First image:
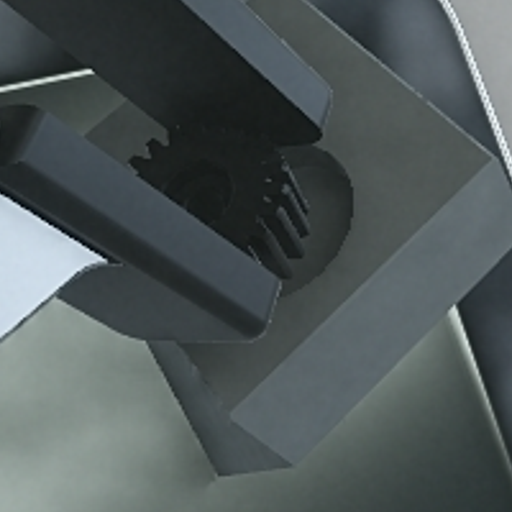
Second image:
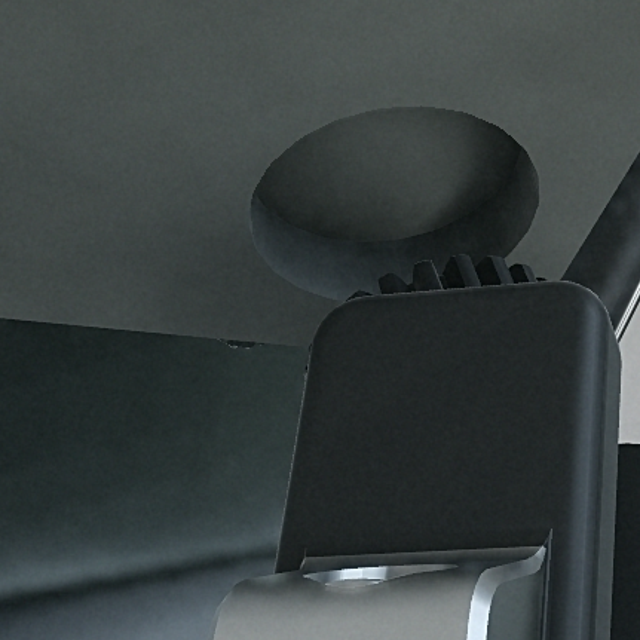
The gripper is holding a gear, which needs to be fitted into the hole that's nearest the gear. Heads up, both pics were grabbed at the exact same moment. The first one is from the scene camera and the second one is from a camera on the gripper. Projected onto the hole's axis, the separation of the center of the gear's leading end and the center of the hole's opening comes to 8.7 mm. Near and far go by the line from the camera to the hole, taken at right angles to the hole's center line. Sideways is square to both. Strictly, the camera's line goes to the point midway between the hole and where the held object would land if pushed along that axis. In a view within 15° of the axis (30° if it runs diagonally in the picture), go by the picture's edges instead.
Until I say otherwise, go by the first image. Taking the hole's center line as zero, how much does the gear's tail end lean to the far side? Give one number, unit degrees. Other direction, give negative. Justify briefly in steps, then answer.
Leading end at [225, 238]
10 mm back along its center line: [200, 201]
If it were straight, that would be at [190, 201]
The difference has a component of 6.8 px to the near side
At about 6.51 px/mm, that's 6.8 / 6.51 = 1.0 mm
Its tail end leans asin(1.0 / 10) = 6° that way, so its leading end points to the far side
Answer: -6
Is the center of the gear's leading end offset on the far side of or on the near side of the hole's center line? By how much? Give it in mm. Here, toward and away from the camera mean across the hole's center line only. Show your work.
The first image: leading end at [225, 238], hole at [270, 218]
The second image: leading end at [433, 344], hole at [396, 211]
Let g be the gap along the axis, d the offset away from the first image's camera, and s the offset to the right in the first image
s ≈ -5.9 mm
In the first image it looks 1.8 mm out along the axis: 0.59 g + 0.8 d + 0.03 s = 1.8
In the second image it looks 11.1 mm out along the axis: 0.75 g - 0.28 d - 0.6 s = 11.1
Solving: g = 8.6 mm, d = -3.9 mm
Answer: near side, 3.9 mm
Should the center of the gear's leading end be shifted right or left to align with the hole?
right
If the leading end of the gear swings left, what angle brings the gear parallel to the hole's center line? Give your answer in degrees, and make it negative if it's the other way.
-5
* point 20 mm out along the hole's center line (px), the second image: [432, 412]
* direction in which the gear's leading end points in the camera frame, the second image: [-0.31, -0.75, 0.58]
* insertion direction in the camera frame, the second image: [-0.18, -0.80, 0.57]
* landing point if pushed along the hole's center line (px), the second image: [418, 263]
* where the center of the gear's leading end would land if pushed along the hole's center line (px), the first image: [253, 267]
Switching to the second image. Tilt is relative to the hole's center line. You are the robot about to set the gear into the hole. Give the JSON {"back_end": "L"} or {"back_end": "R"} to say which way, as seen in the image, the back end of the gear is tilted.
{"back_end": "R"}
